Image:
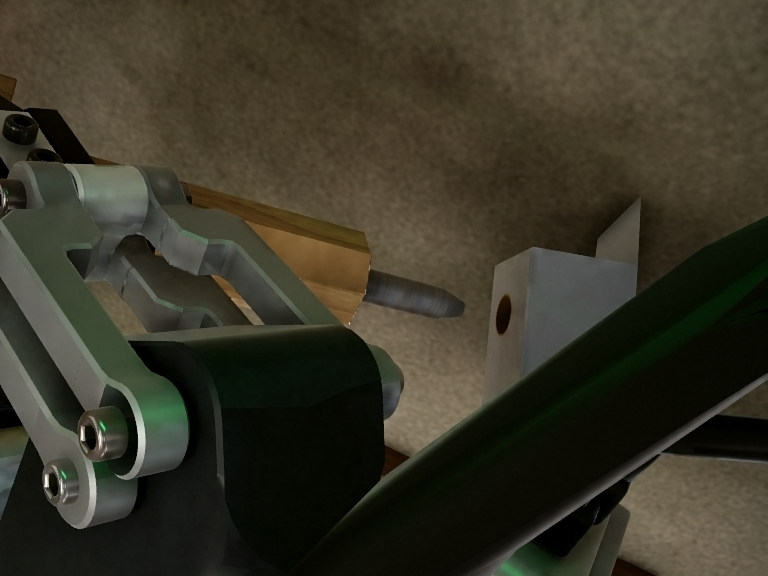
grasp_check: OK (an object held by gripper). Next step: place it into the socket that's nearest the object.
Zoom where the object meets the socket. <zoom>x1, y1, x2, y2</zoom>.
<zoom>360, 210, 590, 440</zoom>
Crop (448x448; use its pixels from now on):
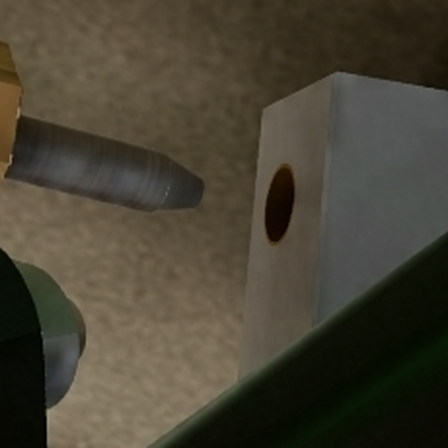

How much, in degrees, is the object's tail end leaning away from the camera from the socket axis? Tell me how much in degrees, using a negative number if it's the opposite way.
-11

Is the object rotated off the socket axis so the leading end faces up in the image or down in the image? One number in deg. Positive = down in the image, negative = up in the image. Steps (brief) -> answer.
Leading end at (197, 193)
20 mm back along its center line: (57, 157)
If it were straight, that would be at (45, 169)
The difference has a component of 13.2 px up in the image
At about 8.1 px/mm, that's 13.2 / 8.1 = 1.6 mm
Its tail end leans asin(1.6 / 20) = 5° that way, so its leading end points down in the image
Answer: +5

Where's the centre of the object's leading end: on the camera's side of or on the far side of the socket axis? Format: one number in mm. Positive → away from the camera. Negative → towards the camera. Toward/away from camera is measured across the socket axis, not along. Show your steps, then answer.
Leading end at (197, 193), socket at (279, 204)
Gap along the axis ≈ 13.2 mm
Pushed straight in, it lands at (294, 208)
Its miss has a component of 15.5 px towards the camera
Scale that way ≈ 2.71 px/mm
Offset = 15.5 / 2.71 = 5.7 mm
Answer: -5.7

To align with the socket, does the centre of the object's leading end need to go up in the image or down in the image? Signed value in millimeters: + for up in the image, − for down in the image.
+0.2

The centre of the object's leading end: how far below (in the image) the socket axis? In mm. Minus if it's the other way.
+0.2
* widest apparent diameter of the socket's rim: 76 px
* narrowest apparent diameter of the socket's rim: 27 px
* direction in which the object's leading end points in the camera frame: [0.89, 0.23, 0.39]
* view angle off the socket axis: 70 degrees
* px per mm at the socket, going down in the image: 7.6
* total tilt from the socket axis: 12 degrees
